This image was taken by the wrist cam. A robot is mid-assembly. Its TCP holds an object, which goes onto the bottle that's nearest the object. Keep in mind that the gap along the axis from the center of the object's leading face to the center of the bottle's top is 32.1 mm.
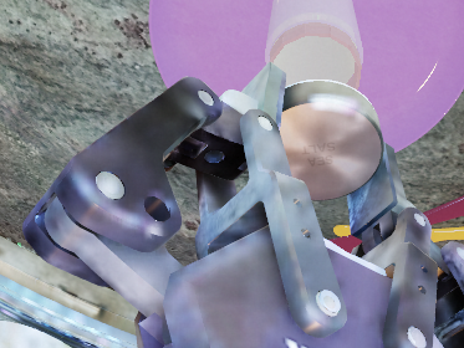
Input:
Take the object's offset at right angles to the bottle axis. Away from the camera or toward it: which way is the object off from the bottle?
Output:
away
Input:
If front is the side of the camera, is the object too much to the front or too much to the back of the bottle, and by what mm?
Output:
Too much to the back, 6.3 mm.
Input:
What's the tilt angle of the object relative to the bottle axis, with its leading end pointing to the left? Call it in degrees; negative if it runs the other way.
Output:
1
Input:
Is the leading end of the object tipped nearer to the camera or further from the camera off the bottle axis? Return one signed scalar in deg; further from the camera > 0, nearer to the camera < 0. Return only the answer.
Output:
1
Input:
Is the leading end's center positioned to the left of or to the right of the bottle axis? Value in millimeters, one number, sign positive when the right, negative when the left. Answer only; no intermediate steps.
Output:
0.3
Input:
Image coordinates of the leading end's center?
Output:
(317, 132)
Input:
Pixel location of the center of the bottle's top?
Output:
(314, 74)
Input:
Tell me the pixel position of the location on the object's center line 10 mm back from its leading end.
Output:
(318, 148)
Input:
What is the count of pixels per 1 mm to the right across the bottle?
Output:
2.5
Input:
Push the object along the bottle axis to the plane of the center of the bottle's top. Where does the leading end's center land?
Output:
(315, 87)
